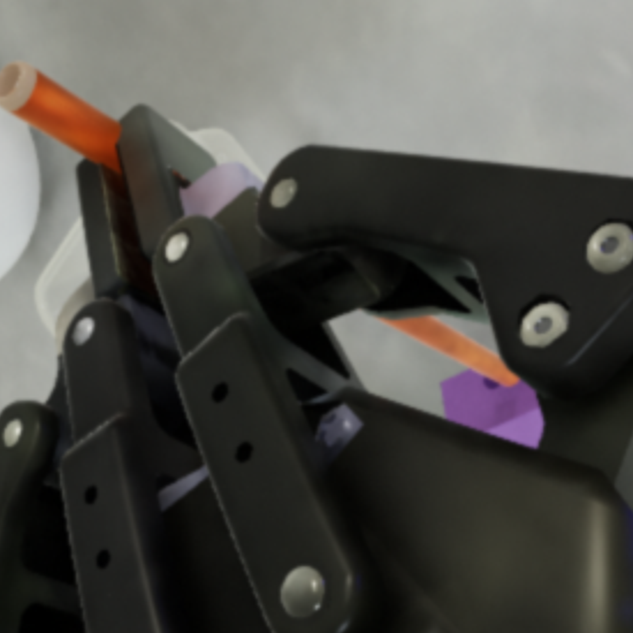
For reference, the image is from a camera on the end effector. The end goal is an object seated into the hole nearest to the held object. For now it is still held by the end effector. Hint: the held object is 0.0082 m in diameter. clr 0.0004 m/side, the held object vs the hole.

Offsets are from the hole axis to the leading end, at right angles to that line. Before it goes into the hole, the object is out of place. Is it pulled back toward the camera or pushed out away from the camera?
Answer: Pulled back
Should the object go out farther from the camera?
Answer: Yes
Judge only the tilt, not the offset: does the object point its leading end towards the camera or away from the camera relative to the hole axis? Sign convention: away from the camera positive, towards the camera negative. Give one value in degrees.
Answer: 16
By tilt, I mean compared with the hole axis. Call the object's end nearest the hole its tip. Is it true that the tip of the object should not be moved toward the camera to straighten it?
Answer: No
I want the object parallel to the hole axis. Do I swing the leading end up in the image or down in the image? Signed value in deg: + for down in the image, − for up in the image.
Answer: 1
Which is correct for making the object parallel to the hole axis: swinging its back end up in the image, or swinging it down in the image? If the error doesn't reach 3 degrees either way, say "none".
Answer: none
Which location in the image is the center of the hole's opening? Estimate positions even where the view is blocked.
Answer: (493, 377)
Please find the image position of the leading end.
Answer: (509, 375)
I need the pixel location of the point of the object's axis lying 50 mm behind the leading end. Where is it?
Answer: (454, 344)
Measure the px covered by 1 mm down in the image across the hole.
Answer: 2.7
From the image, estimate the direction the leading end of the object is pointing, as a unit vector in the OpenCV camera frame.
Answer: [0.39, 0.35, 0.85]
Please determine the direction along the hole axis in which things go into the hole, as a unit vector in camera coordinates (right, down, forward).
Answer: [0.58, 0.45, 0.68]
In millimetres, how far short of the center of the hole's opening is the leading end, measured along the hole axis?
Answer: 10.6 mm
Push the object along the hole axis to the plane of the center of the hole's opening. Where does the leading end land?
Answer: (525, 384)
